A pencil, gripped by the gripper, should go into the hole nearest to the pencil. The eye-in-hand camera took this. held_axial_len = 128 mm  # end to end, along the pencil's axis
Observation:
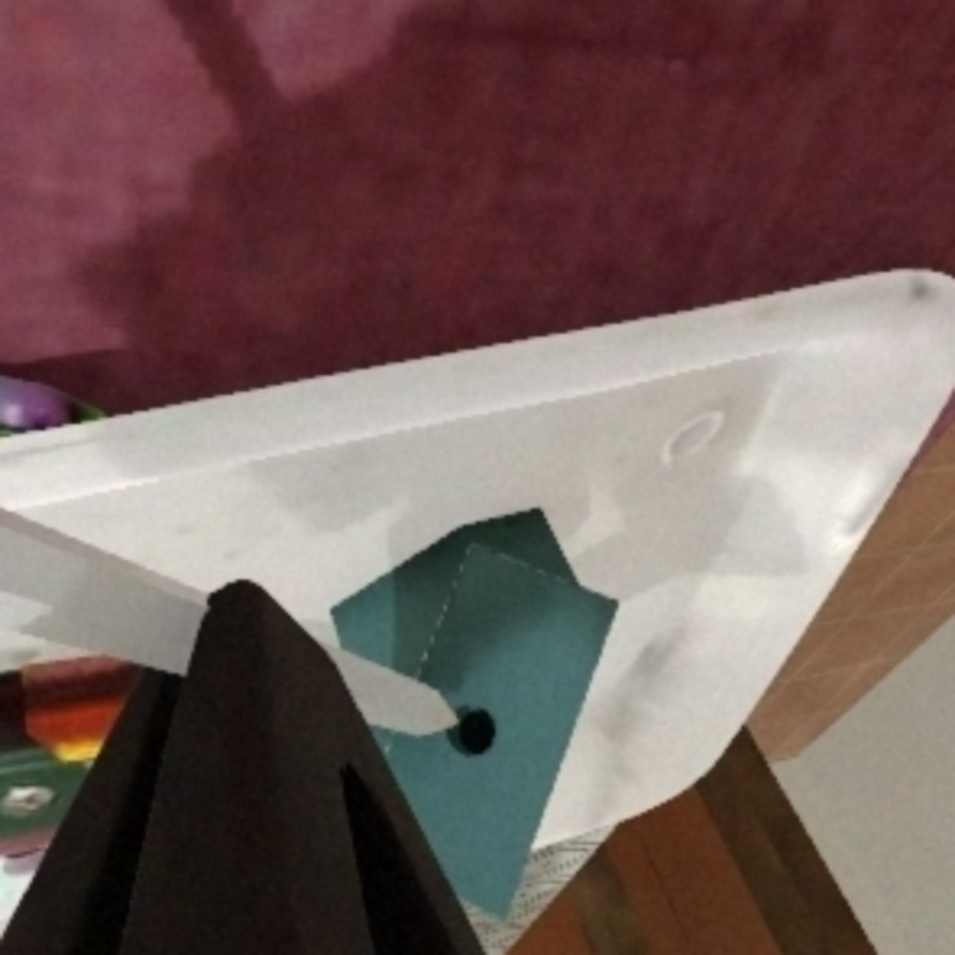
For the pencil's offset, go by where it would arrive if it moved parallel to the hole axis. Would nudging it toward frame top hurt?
Yes

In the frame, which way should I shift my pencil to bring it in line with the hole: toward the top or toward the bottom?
bottom

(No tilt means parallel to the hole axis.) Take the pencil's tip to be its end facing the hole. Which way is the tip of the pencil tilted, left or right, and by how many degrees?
Right, 11 degrees

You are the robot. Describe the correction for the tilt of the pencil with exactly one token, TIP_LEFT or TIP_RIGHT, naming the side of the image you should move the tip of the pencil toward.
TIP_LEFT

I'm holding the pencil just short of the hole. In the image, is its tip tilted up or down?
Down

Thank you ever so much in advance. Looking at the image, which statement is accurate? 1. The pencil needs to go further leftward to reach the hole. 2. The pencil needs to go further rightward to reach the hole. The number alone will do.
2

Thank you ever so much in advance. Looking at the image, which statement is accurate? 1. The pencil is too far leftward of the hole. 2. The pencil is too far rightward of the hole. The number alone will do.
1

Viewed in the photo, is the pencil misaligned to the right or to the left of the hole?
Left
